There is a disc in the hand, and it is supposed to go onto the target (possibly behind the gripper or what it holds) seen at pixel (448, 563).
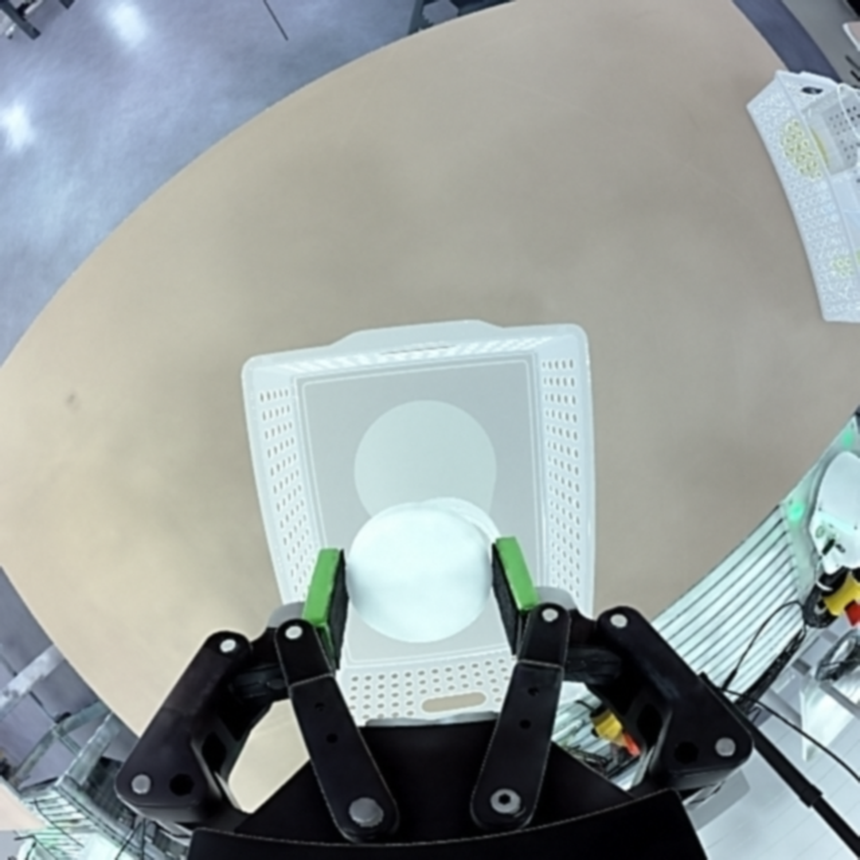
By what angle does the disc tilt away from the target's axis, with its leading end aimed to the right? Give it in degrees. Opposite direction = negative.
+1
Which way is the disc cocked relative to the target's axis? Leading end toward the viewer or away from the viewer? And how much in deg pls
0°
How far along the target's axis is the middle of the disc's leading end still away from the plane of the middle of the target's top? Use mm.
1.1 mm
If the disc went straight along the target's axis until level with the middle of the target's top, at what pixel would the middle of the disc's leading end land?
(418, 566)
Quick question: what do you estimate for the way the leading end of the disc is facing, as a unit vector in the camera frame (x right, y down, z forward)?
[-0.05, -0.13, 0.99]
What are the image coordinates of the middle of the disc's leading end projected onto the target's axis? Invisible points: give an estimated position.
(448, 565)
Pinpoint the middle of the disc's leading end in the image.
(418, 567)
